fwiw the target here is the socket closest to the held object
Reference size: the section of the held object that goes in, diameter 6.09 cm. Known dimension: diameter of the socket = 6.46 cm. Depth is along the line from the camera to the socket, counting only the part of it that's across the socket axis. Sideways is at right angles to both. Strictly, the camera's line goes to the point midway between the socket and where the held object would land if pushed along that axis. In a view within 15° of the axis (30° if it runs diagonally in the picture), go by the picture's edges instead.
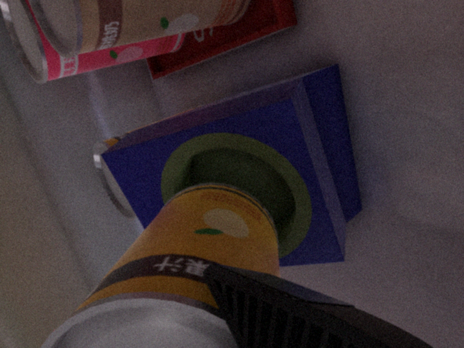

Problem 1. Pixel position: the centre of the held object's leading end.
[214, 243]
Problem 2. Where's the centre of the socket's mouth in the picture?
[232, 204]
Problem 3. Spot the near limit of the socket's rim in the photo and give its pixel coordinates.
[256, 156]
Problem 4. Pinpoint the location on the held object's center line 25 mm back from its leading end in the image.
[206, 269]
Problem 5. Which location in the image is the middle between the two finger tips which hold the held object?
[155, 330]
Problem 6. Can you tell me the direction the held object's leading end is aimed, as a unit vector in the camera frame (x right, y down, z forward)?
[0.09, -0.23, 0.97]
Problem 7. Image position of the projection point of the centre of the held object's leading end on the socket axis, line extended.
[219, 229]
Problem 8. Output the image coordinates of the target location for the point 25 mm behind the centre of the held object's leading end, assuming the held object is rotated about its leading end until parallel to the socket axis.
[195, 282]
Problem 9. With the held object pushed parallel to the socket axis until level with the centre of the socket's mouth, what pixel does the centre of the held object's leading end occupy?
[227, 219]
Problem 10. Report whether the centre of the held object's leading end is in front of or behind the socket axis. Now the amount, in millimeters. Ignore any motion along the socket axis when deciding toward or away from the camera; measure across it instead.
10.1 mm behind
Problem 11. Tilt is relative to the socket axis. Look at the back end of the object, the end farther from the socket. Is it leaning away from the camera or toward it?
Toward it
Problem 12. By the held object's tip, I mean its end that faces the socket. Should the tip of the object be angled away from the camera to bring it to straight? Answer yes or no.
no
